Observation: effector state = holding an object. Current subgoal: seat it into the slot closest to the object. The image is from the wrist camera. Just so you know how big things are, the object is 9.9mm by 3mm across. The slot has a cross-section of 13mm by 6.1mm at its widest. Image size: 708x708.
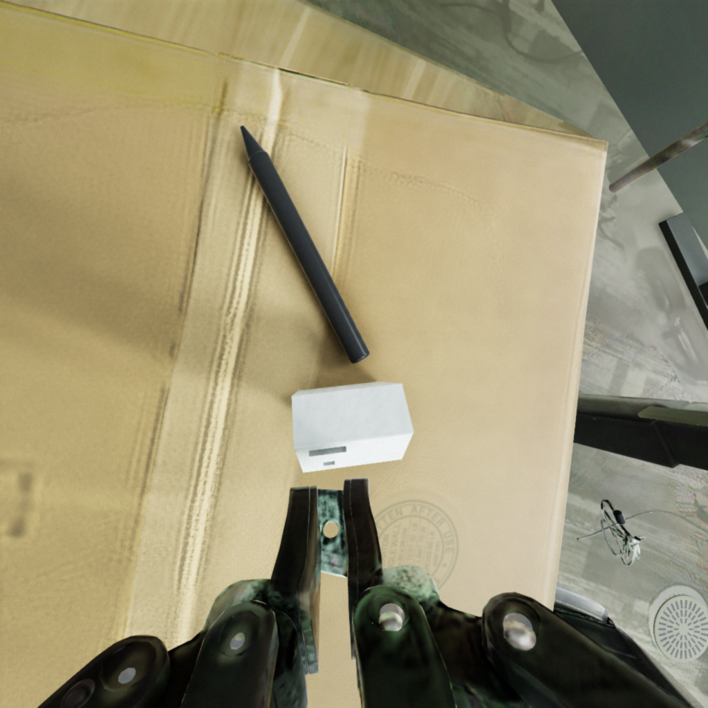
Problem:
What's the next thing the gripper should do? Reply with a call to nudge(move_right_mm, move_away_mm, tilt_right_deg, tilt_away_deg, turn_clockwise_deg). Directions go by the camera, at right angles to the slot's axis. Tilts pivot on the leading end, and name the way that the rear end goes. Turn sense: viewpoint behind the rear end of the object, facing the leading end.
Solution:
nudge(0.5, -1.8, 4, 5, 1)
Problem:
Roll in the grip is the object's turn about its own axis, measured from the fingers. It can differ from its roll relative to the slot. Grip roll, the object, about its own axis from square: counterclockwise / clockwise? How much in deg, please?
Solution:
1° clockwise
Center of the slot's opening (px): (327, 451)
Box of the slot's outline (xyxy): [307, 445, 346, 456]
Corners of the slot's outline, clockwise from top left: (307, 450), (346, 445), (346, 451), (309, 456)
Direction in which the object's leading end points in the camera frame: [-0.08, -0.78, 0.62]
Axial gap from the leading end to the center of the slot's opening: 11.8 mm
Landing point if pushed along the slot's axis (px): (326, 453)
